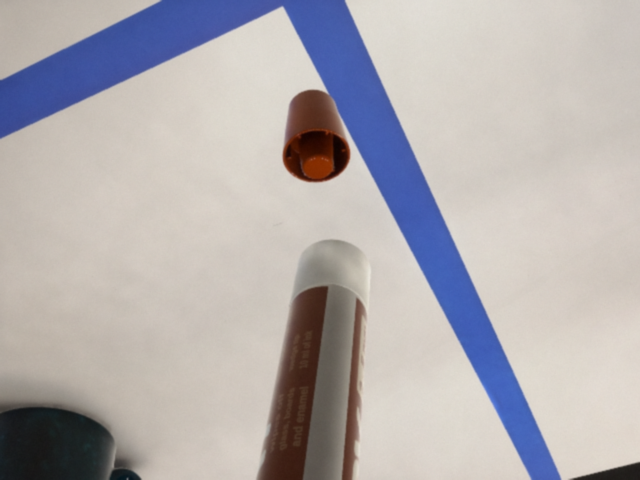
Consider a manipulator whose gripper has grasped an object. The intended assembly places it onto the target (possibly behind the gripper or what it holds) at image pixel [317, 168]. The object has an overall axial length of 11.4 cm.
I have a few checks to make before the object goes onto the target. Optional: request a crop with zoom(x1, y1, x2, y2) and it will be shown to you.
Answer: zoom(180, 100, 460, 380)
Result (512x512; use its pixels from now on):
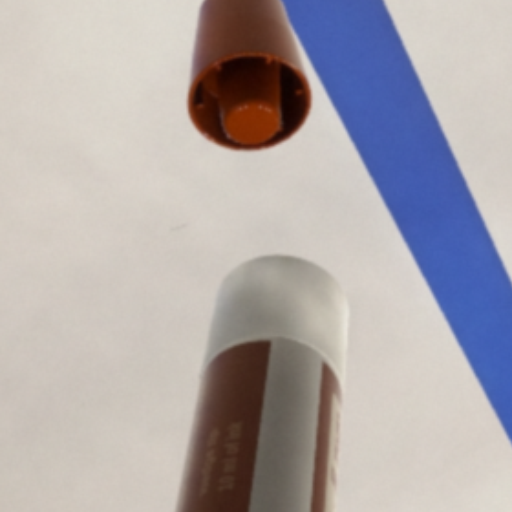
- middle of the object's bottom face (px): (281,308)
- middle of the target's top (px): (251,125)
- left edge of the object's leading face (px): (215,308)
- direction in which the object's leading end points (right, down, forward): [0.09, -0.58, 0.81]
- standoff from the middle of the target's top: 35.6 mm
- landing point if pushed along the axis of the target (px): (264,136)

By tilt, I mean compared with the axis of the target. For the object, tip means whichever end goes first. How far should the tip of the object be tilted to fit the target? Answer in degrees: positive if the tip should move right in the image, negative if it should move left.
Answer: -8.0°

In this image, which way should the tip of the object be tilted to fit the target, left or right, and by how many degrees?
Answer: Left, 8.0 degrees

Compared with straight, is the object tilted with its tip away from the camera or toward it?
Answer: It's tilted with its tip away from the camera.

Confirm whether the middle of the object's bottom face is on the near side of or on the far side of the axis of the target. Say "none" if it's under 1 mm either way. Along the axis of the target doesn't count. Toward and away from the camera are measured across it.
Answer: far side
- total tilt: 12.4°
